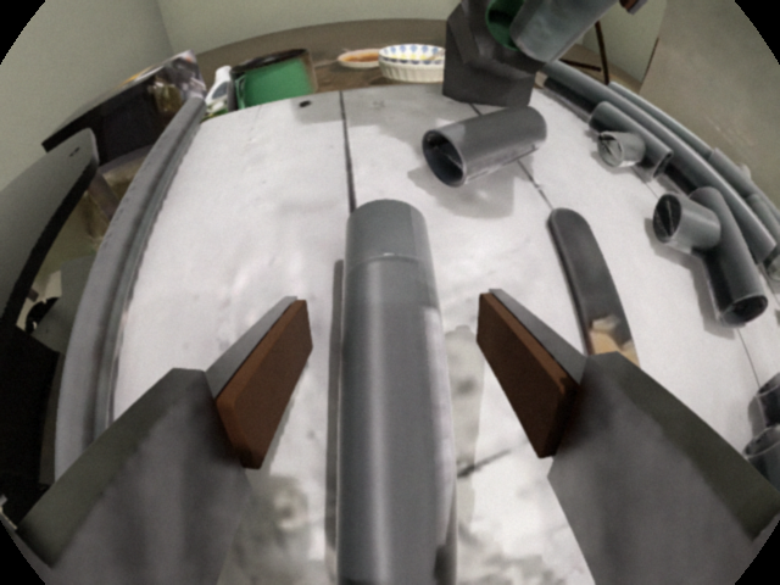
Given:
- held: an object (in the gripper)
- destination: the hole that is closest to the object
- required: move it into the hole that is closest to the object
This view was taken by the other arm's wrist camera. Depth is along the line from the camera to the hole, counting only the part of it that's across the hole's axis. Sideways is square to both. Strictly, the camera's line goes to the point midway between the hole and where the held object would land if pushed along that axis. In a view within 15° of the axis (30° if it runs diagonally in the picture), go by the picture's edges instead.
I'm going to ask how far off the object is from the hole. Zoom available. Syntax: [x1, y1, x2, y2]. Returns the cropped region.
[440, 0, 580, 140]
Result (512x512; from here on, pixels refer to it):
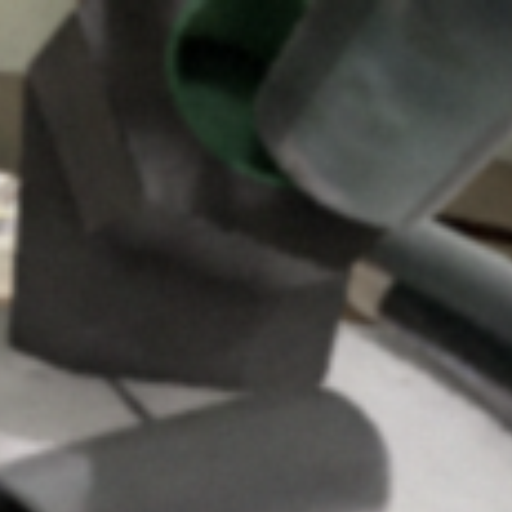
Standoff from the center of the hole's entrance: 10.5 mm
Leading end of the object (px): (353, 142)
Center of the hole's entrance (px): (279, 82)
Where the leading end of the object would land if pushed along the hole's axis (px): (323, 154)
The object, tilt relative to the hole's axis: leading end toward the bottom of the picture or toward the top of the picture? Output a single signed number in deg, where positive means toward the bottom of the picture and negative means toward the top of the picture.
19
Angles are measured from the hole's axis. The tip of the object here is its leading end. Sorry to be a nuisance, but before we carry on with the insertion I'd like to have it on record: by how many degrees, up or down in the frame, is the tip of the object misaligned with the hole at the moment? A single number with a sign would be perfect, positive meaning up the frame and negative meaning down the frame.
-19°
